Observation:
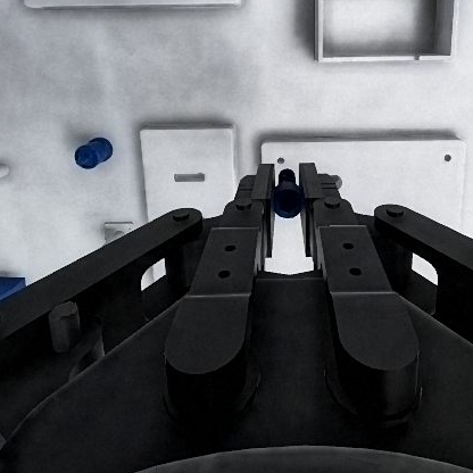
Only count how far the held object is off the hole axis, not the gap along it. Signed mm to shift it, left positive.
-23.0 mm
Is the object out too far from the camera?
No
